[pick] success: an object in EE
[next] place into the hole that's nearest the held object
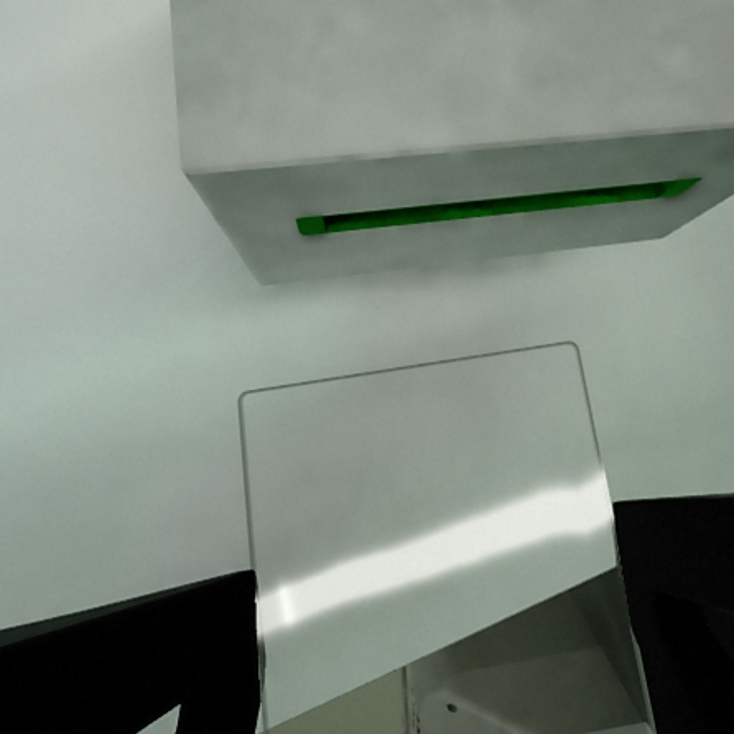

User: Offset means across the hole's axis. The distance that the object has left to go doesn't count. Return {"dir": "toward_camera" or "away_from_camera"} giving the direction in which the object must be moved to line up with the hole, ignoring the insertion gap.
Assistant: {"dir": "away_from_camera"}
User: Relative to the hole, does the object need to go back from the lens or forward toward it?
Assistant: Back from the lens, 1.8 mm.
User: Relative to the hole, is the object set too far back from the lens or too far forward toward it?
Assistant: Too far forward toward the lens, 1.8 mm.
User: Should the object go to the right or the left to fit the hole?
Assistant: It should go to the right.
